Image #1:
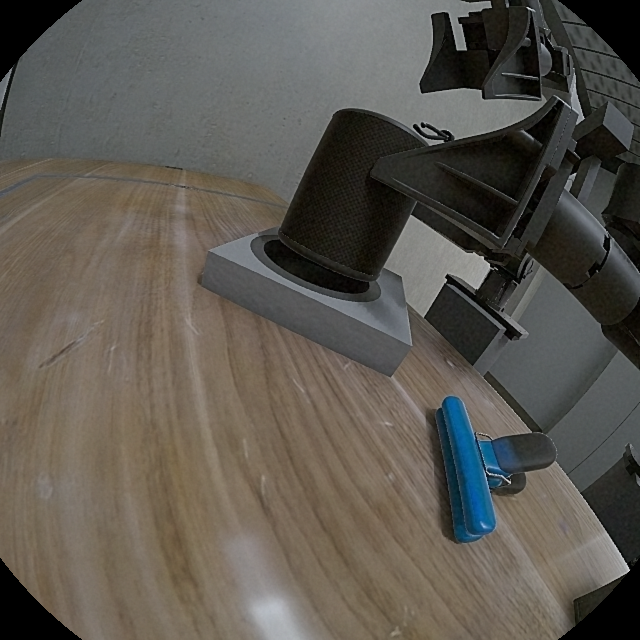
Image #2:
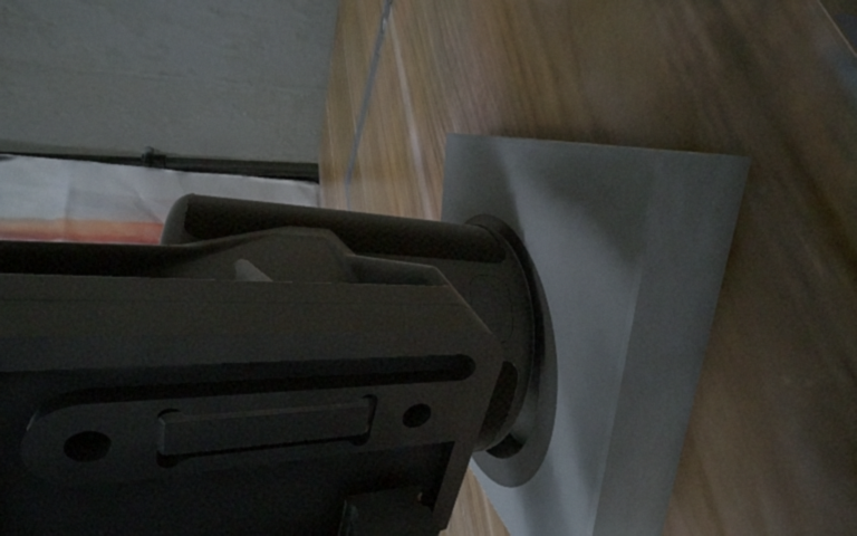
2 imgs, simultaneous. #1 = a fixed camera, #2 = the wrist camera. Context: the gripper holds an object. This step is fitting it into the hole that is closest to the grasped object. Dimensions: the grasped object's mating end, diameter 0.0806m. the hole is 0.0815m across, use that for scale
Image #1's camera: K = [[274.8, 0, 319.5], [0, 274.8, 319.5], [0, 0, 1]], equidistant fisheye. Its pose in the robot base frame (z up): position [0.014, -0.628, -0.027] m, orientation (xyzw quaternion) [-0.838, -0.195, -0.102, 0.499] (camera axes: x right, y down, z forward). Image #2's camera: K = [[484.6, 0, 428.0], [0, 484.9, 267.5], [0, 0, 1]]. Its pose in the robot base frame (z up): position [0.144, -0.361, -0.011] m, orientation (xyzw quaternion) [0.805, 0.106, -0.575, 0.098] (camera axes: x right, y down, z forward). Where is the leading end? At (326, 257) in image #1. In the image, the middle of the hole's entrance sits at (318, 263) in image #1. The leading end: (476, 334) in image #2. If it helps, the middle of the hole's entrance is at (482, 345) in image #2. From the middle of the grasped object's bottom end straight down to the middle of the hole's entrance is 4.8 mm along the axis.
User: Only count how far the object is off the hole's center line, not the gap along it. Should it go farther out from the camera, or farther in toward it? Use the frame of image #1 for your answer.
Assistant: Farther in toward the camera, 6.2 mm.
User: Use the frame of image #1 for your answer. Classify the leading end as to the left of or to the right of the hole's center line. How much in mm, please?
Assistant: Right, 4.2 mm
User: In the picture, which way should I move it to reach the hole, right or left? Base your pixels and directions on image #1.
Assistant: left
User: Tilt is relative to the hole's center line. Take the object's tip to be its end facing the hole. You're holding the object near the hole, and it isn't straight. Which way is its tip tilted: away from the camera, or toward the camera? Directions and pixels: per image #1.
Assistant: toward
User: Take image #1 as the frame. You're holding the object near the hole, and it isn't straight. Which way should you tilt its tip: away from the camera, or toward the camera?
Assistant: away
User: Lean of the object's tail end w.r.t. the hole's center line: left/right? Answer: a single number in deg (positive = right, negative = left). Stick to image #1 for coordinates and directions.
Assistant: +2
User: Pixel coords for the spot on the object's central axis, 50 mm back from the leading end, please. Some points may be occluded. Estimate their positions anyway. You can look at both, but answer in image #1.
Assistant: (356, 195)
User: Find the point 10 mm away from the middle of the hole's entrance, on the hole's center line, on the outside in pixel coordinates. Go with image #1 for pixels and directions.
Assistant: (323, 250)
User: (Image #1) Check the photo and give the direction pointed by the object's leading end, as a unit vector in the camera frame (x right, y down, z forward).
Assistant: [-0.41, 0.83, 0.38]
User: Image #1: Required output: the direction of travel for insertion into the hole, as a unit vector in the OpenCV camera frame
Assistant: [-0.37, 0.80, 0.48]
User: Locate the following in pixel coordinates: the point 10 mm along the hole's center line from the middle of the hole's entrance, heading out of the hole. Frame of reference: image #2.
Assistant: (458, 348)
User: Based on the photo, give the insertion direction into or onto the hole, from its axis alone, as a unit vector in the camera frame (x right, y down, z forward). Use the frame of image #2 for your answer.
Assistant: [0.95, -0.04, 0.32]
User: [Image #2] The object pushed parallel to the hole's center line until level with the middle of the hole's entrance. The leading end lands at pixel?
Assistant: (488, 333)
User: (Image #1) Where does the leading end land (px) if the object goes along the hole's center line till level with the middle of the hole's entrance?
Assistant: (324, 262)
